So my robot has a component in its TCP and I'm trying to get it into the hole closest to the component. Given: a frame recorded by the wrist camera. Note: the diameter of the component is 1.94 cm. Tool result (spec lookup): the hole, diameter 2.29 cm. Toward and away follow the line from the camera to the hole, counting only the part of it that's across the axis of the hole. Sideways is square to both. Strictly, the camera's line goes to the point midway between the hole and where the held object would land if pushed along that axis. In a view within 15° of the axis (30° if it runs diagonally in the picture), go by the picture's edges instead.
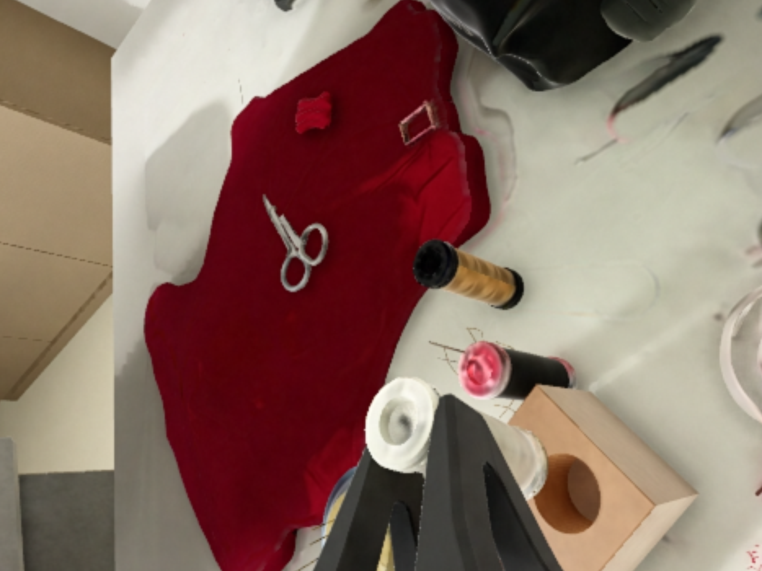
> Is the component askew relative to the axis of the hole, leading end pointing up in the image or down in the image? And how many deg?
10° down

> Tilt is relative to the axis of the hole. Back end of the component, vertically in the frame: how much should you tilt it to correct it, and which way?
10°, down
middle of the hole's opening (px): (565, 492)
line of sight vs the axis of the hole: 27°
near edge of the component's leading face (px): (549, 460)
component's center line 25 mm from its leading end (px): (473, 448)
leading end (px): (517, 464)

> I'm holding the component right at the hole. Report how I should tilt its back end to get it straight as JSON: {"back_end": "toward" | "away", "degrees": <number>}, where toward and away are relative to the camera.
{"back_end": "away", "degrees": 6}
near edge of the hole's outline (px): (599, 489)
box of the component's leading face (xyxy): [487, 429, 549, 502]
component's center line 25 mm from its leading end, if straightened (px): (467, 468)
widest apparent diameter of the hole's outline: 83 px
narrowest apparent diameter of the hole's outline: 66 px
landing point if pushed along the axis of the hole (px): (558, 461)
